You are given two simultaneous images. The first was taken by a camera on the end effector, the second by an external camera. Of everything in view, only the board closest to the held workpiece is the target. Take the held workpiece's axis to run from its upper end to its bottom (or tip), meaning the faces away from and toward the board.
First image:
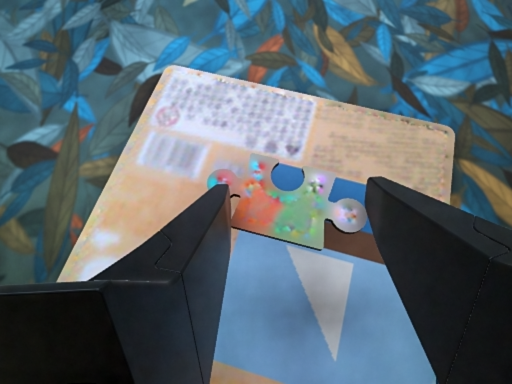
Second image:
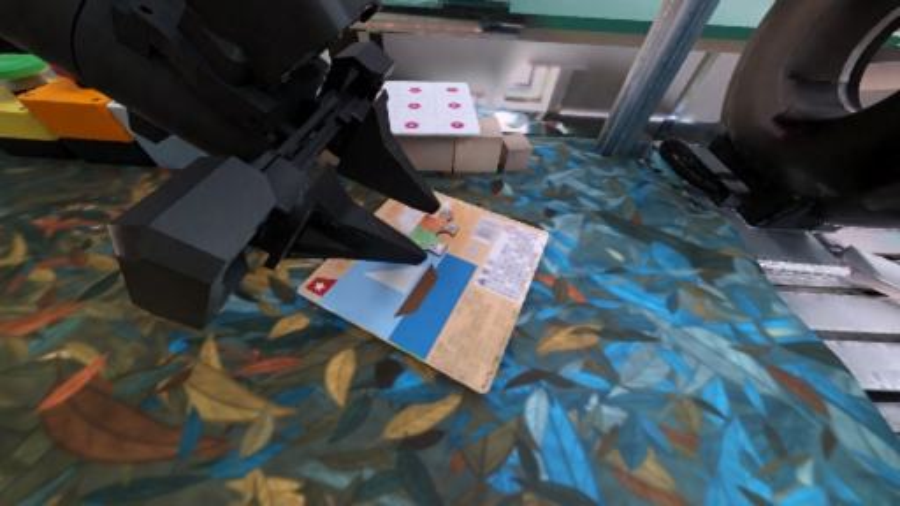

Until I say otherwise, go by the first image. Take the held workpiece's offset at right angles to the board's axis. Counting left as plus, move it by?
7 mm
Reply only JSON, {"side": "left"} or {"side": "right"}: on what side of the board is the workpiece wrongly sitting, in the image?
{"side": "right"}
